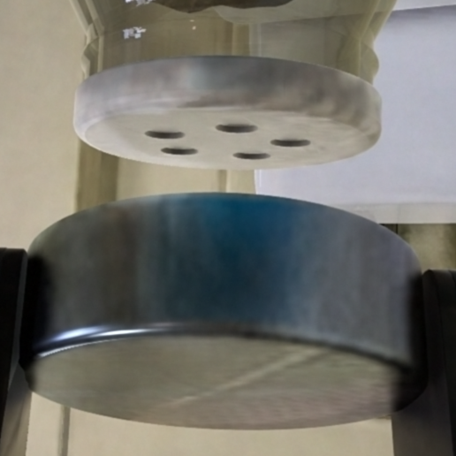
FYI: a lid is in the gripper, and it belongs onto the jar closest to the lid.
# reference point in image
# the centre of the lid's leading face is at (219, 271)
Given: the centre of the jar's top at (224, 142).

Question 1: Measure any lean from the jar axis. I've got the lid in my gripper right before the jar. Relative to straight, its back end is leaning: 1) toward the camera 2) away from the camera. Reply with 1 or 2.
1

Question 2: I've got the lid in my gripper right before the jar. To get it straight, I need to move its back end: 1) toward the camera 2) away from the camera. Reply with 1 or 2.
2

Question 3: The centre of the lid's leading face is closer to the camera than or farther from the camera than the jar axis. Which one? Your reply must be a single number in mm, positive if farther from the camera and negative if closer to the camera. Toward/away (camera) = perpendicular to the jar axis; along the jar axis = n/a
-9

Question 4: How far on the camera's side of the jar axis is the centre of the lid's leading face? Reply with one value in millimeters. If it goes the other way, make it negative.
9

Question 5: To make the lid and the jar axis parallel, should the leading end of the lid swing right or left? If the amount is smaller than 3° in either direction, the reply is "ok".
ok

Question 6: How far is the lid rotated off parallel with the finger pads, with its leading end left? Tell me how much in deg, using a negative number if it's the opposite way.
0
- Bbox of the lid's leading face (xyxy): [26, 189, 420, 327]
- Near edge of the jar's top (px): (225, 103)
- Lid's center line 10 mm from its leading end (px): (217, 355)
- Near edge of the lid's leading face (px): (221, 188)
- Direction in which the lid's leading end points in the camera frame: [0.06, -0.92, 0.40]
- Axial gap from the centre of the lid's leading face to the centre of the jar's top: 17 mm
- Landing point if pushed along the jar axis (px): (224, 126)
